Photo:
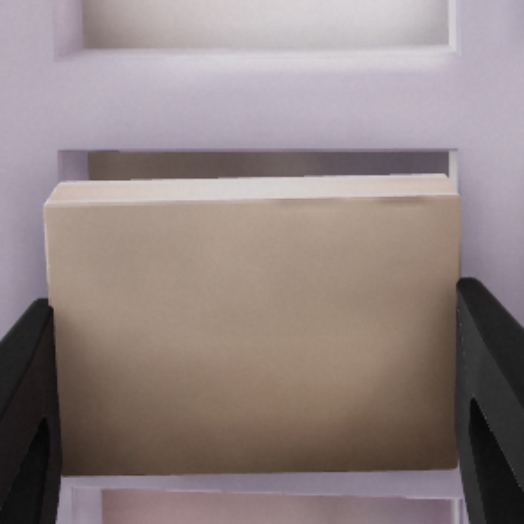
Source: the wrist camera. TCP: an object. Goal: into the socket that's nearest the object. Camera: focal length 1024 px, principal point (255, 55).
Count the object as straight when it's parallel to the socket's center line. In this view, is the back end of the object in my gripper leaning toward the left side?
No
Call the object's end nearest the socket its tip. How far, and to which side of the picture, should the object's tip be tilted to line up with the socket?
6° to the right
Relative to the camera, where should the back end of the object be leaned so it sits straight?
Toward the camera
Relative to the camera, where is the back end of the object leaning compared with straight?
Away from the camera
